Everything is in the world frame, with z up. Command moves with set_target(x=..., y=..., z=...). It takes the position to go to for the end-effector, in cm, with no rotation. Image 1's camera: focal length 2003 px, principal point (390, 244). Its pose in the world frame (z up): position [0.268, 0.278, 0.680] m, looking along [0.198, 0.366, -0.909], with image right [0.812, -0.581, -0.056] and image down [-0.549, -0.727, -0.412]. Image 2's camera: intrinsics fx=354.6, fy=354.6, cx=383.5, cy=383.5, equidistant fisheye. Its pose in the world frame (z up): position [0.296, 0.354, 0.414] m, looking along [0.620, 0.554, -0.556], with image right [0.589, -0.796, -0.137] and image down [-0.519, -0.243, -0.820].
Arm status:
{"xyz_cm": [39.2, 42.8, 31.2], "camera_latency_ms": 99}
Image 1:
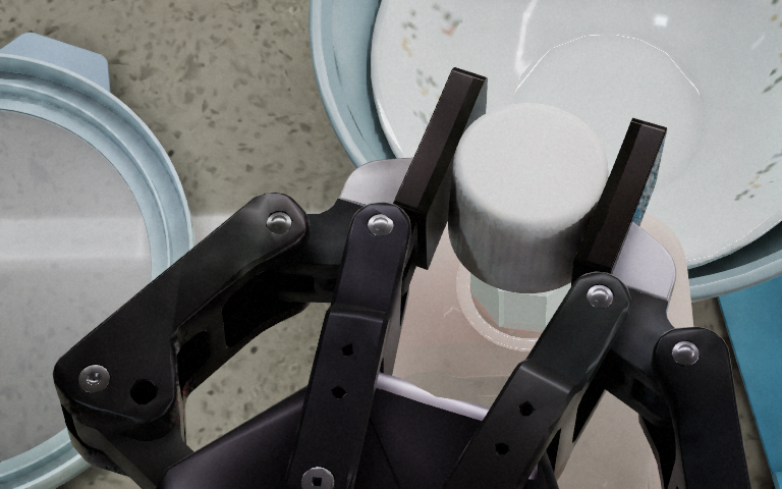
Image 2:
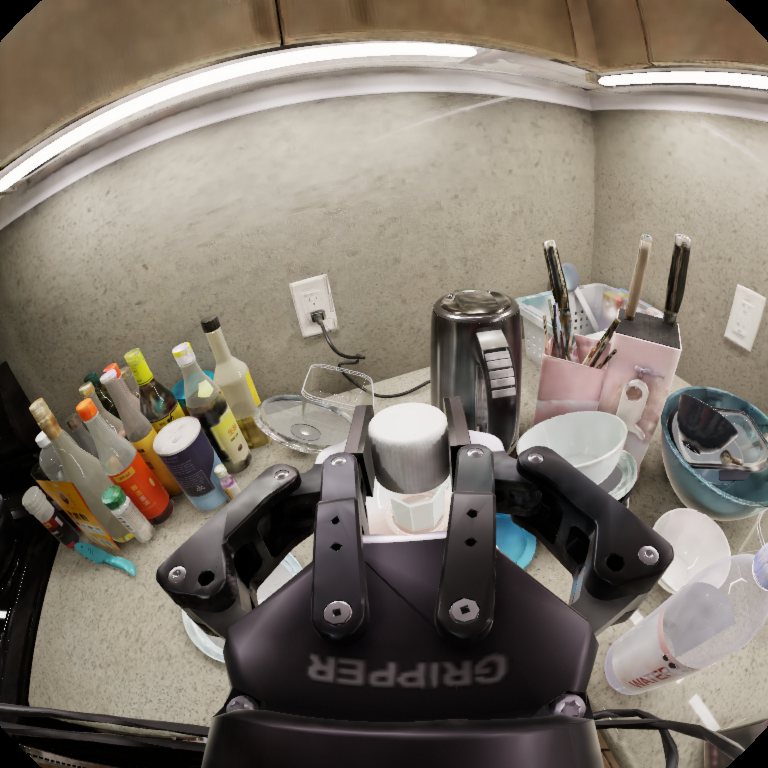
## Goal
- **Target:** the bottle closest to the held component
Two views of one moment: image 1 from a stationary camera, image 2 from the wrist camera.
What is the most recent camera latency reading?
99 ms
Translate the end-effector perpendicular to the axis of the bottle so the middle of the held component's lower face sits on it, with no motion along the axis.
set_target(x=39.6, y=43.1, z=31.2)
